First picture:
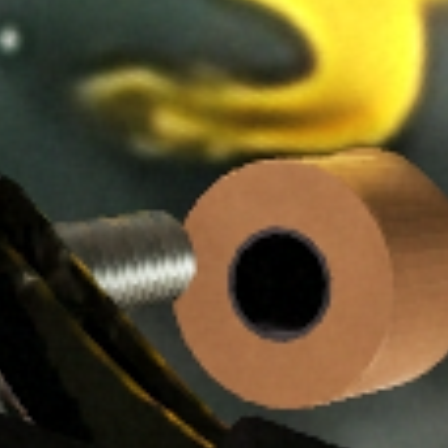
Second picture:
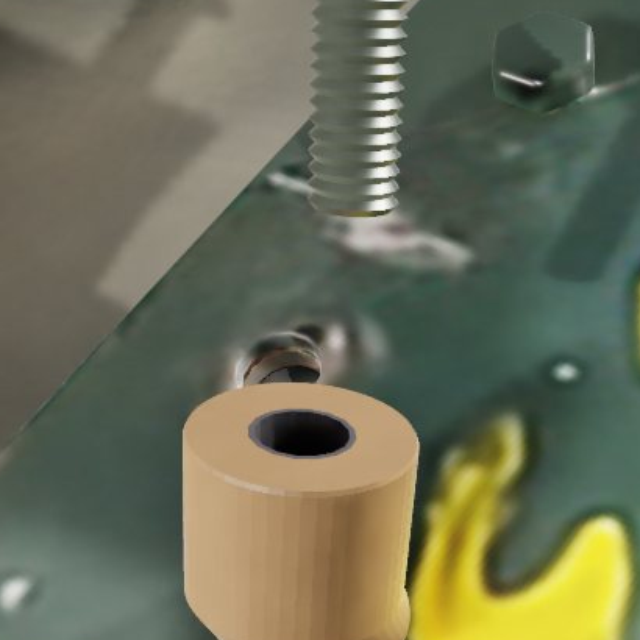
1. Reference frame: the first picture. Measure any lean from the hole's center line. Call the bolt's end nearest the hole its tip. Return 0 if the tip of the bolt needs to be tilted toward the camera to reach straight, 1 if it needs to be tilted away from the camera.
1

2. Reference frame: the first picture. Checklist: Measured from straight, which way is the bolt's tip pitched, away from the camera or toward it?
The tip is pitched 5° toward the camera.

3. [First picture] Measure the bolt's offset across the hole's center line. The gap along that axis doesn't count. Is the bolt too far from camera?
No

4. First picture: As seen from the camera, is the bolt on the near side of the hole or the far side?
near

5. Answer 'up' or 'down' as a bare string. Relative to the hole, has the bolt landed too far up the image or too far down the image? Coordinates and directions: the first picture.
up

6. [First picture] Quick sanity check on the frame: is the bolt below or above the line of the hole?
Above

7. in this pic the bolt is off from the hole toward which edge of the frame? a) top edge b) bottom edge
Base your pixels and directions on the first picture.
a

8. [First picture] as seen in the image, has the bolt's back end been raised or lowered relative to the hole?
it's been lowered.

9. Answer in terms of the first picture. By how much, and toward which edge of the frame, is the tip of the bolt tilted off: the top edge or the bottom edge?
2° toward the top edge
